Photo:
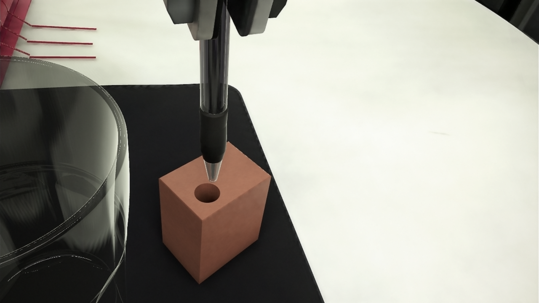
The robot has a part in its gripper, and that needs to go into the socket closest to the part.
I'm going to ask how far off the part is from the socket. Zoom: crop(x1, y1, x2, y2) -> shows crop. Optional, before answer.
crop(120, 90, 280, 250)
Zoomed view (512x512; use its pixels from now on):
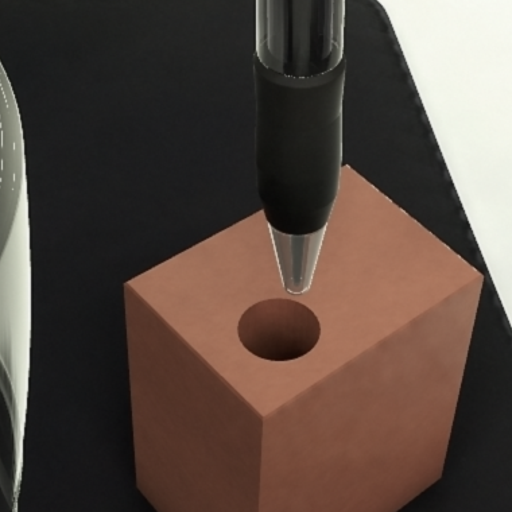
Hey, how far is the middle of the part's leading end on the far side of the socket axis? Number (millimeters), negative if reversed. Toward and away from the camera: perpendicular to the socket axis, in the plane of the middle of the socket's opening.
-4.9
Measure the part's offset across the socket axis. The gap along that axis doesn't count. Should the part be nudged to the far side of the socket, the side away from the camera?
Yes
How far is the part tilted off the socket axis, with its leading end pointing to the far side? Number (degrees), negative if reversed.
-1
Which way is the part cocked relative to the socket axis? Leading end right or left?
right
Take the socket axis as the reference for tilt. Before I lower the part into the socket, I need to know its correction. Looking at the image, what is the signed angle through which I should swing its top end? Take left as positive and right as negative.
-2°
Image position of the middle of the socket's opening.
(279, 329)
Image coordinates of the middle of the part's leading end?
(296, 287)
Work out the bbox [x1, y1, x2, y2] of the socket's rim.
[237, 298, 320, 361]
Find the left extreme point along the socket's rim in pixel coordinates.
(237, 327)
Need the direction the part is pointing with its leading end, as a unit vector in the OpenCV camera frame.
[-0.11, 0.73, 0.67]
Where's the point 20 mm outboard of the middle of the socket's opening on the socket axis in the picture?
(284, 232)
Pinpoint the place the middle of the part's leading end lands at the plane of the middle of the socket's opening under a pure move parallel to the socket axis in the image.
(291, 355)
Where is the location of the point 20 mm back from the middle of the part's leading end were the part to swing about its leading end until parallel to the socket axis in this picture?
(304, 179)
